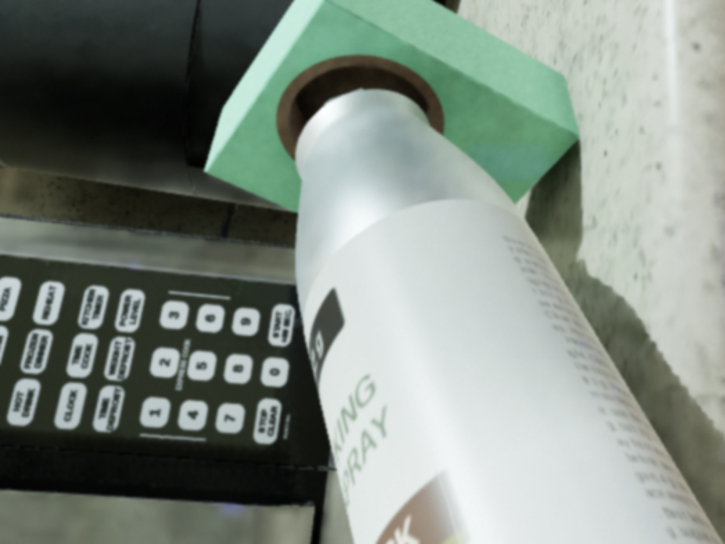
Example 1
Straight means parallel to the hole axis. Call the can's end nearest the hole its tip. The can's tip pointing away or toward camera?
away
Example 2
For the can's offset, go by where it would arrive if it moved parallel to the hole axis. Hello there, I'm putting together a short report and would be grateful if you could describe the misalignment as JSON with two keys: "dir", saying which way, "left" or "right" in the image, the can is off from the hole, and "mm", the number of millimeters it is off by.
{"dir": "left", "mm": 1.5}
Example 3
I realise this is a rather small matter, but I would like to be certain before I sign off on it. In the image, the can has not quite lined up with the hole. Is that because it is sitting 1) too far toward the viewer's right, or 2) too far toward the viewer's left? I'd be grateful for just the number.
2
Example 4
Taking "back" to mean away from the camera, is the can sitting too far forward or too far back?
too far forward
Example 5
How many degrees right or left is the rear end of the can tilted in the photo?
15.5° right.
